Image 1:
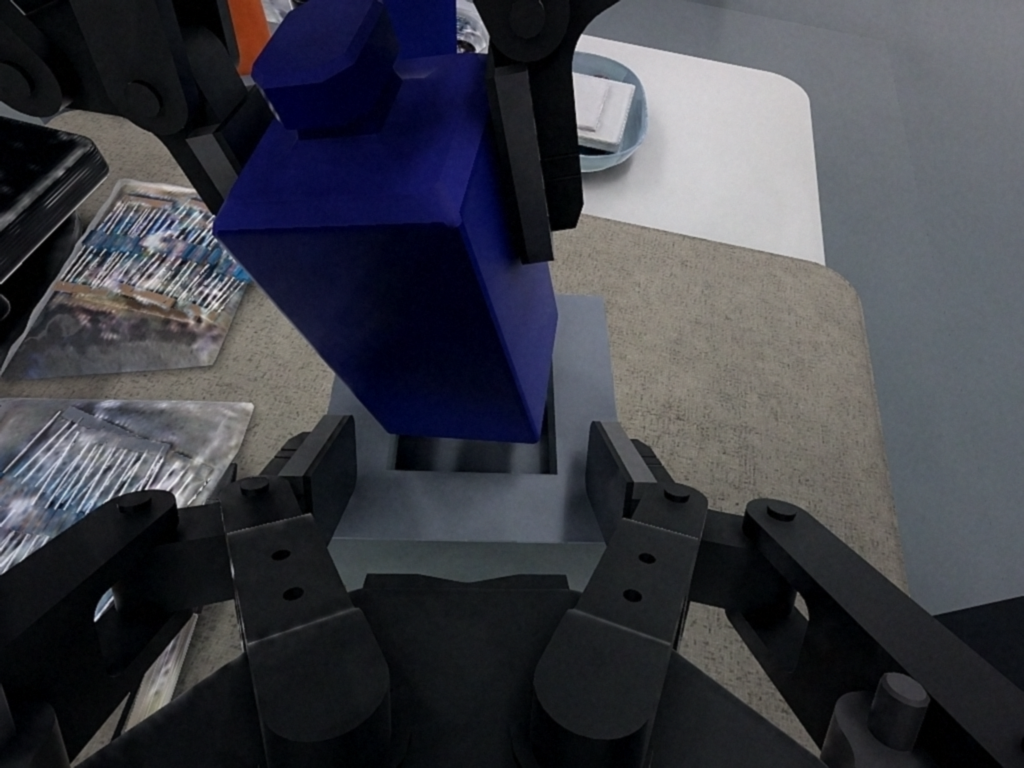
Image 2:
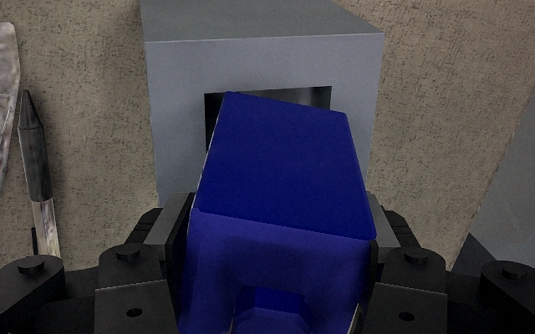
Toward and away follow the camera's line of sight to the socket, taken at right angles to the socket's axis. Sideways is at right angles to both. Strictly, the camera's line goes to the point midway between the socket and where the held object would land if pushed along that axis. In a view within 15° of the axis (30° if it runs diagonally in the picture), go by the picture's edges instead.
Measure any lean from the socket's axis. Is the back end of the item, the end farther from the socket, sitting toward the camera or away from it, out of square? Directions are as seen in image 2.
Toward the camera
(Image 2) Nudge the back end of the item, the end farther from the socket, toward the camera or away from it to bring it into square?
Away from it
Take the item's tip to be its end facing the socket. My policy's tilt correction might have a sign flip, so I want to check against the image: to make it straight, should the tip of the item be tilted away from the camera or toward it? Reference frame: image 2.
The tip should be tilted toward the camera.
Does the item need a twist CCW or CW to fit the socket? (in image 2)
It needs a 9° twist CCW.
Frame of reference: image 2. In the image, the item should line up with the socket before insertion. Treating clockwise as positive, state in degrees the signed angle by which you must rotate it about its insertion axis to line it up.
-9°
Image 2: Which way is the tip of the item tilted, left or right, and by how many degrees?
Right, 14 degrees
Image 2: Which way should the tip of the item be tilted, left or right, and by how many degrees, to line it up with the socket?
Left, 14 degrees
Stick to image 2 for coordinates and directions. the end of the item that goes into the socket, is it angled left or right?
right
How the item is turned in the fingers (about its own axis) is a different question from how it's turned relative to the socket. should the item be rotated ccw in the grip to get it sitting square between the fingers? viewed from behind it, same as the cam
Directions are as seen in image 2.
yes
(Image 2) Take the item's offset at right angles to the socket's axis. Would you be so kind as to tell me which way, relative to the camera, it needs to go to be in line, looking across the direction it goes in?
Away from the camera
